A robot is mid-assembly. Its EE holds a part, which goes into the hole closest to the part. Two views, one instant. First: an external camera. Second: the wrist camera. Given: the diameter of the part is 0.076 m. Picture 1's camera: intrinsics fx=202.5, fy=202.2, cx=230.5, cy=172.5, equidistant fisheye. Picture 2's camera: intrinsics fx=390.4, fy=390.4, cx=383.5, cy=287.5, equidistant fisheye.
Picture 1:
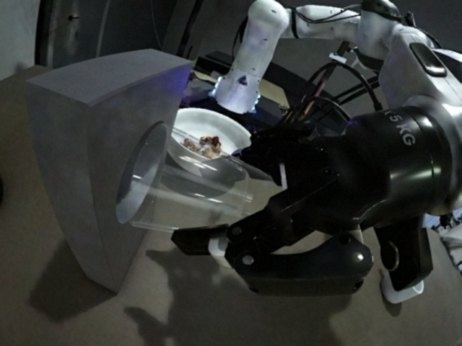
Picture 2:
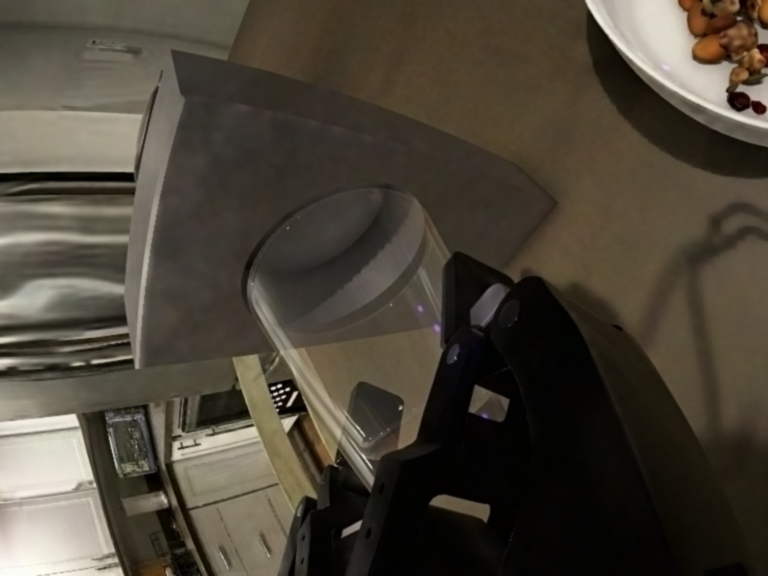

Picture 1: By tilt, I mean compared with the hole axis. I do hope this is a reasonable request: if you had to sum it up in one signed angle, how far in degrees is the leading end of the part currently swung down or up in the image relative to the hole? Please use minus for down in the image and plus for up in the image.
-5°

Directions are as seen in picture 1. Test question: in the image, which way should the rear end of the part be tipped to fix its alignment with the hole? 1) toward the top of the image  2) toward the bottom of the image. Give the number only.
2
